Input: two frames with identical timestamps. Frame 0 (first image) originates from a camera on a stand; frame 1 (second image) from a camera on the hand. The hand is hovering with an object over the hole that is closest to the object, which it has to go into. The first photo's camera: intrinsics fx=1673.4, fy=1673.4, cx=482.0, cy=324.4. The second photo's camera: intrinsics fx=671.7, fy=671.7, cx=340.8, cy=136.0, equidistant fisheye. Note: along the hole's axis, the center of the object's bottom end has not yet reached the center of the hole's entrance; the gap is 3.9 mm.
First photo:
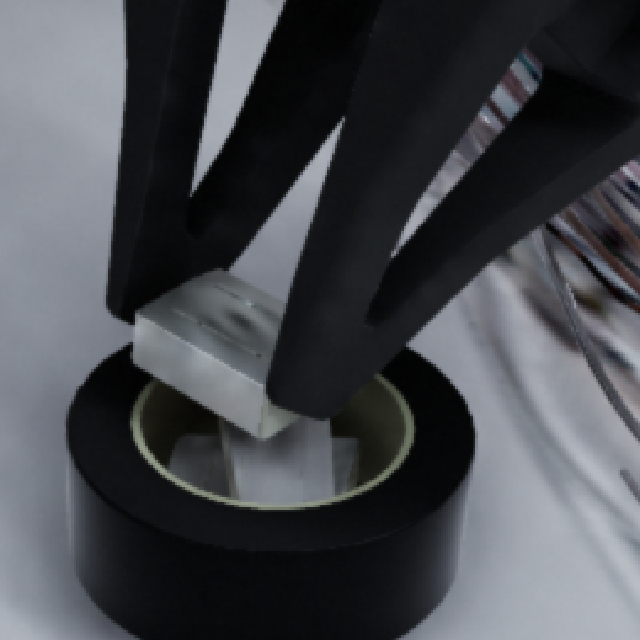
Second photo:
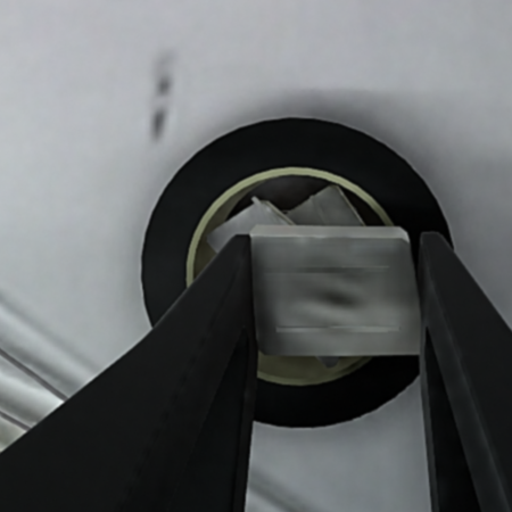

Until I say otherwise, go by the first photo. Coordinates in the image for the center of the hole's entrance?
[274, 419]

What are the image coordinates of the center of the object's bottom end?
[234, 375]

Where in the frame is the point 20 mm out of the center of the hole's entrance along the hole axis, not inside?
[280, 299]

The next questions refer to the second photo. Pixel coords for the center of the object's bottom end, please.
[338, 282]

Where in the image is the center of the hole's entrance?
[295, 279]

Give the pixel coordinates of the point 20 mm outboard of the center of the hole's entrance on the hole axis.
[283, 302]

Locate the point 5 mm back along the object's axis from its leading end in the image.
[337, 291]

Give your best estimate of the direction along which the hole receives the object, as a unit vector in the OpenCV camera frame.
[0.02, 0.04, 1.00]

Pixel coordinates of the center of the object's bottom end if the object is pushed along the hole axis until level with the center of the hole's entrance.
[339, 278]

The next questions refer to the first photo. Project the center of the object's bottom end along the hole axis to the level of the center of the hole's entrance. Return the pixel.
[233, 397]

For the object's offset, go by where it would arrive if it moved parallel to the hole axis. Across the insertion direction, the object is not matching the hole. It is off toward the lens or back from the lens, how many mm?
Back from the lens, 4.9 mm.

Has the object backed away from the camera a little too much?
Yes

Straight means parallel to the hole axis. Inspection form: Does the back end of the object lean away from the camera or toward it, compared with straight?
The back end leans 5° away from the camera.

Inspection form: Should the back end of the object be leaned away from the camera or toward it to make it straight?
The back end should be leaned 5° toward the camera.

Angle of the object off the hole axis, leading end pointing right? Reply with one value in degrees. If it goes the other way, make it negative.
-5

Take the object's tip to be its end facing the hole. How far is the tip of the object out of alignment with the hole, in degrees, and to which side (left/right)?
5 degrees, left

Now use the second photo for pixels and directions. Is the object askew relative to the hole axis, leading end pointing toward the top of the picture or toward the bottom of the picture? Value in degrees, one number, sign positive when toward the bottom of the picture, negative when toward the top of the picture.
-7

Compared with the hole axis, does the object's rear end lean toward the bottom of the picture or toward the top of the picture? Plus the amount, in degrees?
7 degrees down
